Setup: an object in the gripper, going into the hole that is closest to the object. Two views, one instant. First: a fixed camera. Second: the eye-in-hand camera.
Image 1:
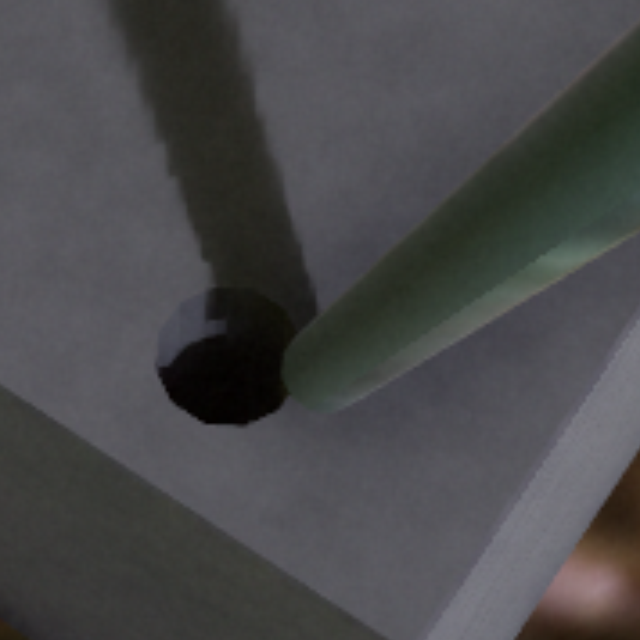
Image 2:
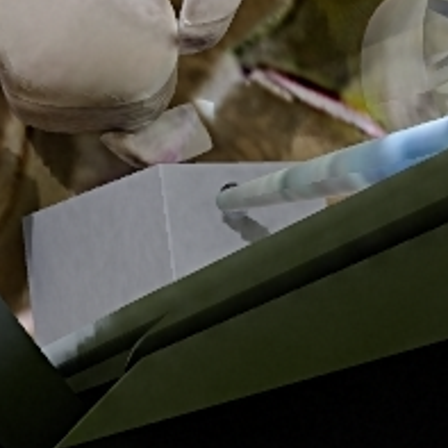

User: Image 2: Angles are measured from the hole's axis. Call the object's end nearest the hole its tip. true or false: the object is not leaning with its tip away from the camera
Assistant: false
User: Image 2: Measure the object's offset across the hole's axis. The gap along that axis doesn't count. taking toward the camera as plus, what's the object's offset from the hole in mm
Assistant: +4 mm
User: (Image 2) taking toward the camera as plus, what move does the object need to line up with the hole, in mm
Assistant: -4 mm
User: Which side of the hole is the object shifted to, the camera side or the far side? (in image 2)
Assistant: The camera side, 4 mm.
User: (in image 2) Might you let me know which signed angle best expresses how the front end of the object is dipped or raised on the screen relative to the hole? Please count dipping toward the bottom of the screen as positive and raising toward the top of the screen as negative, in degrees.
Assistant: -2°
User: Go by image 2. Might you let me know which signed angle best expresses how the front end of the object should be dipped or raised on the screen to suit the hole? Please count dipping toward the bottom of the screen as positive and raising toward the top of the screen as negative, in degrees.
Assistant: +2°
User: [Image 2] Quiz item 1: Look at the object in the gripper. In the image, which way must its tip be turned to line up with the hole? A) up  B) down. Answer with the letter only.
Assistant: B
